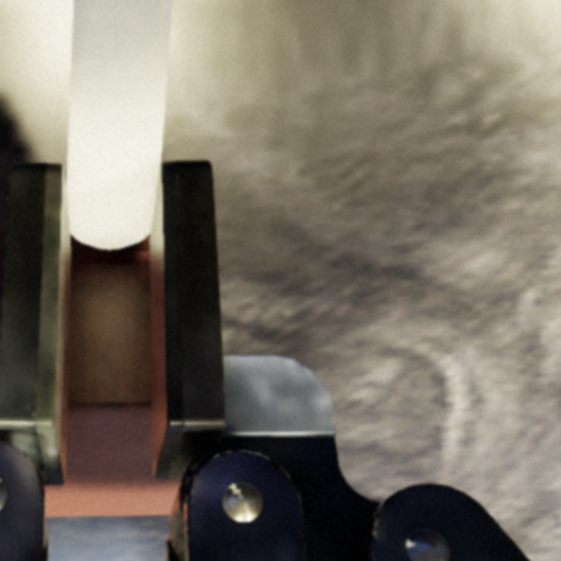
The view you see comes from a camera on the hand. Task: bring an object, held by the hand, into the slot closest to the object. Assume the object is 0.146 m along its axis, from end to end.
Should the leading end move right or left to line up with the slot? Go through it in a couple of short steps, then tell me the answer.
Leading end at [111, 245], slot at [124, 258]
Gap along the axis ≈ 4.9 mm
Pushed straight in, it lands at [111, 262]
Its miss has a component of 13.3 px left
Scale that way ≈ 6.63 px/mm
Offset = 13.3 / 6.63 = 2.0 mm
Final answer: Right
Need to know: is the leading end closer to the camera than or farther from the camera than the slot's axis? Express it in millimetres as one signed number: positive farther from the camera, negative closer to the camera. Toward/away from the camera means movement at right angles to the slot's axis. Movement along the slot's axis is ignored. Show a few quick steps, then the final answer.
Leading end at [111, 245], slot at [124, 258]
Gap along the axis ≈ 4.9 mm
Pushed straight in, it lands at [111, 262]
Its miss has a component of 4.1 px closer to the camera
Scale that way ≈ 5.71 px/mm
Offset = 4.1 / 5.71 = 0.7 mm
Final answer: -0.7
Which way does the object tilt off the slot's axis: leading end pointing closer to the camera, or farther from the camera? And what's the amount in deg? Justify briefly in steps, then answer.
If it were straight, the object would be seen about 31° from end-on
It's seen about 31° from end-on
Its tail end leans 31 - 31 = 0°
Final answer: 0°
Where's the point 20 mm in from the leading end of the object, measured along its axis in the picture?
[112, 165]
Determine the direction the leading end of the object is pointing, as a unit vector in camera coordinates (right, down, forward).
[0.00, 0.50, 0.86]
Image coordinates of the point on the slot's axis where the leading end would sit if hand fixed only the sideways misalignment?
[125, 241]
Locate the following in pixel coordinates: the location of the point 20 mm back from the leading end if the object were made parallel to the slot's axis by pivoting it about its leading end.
[111, 164]
